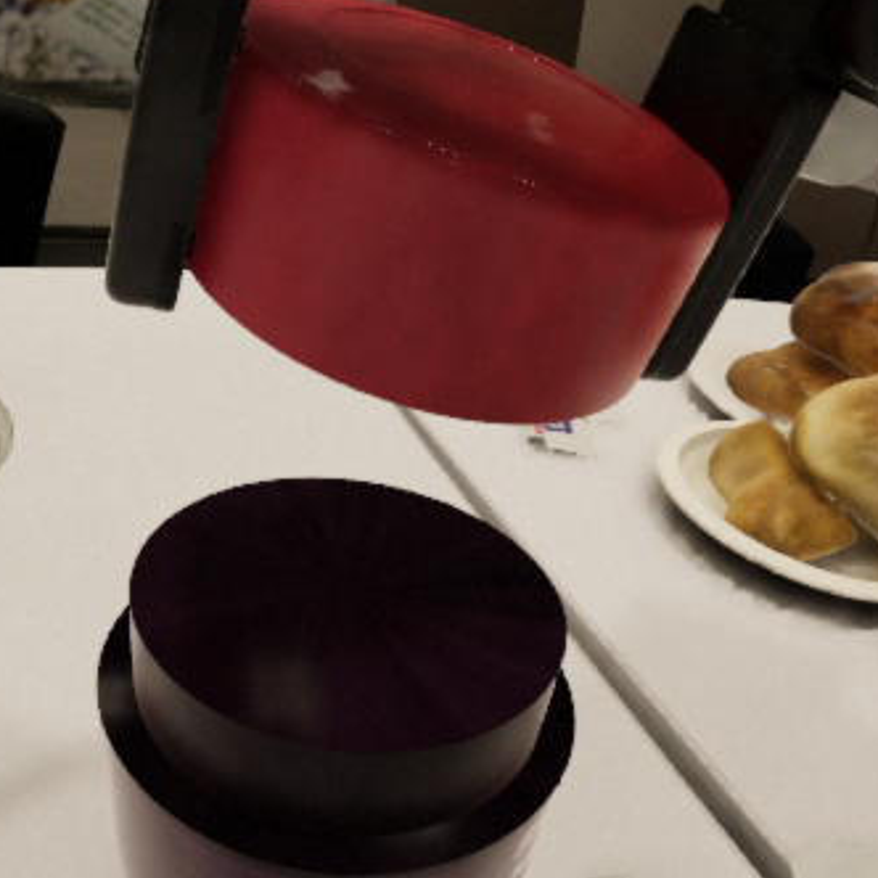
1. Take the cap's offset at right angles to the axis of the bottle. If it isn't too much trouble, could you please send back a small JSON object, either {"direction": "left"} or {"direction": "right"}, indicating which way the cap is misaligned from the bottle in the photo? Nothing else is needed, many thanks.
{"direction": "right"}
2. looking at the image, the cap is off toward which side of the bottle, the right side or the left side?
the right side
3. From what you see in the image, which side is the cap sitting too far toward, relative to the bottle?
The right
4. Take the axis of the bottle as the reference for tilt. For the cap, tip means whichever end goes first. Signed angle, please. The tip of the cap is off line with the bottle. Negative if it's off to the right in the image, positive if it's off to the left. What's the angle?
10°
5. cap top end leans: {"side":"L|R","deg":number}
{"side":"R","deg":10}
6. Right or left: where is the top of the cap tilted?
right
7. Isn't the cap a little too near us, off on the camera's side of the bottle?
No
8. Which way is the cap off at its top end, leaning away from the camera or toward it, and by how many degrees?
Toward the camera, 12°
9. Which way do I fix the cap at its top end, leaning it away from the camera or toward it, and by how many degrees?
Away from the camera, 12°
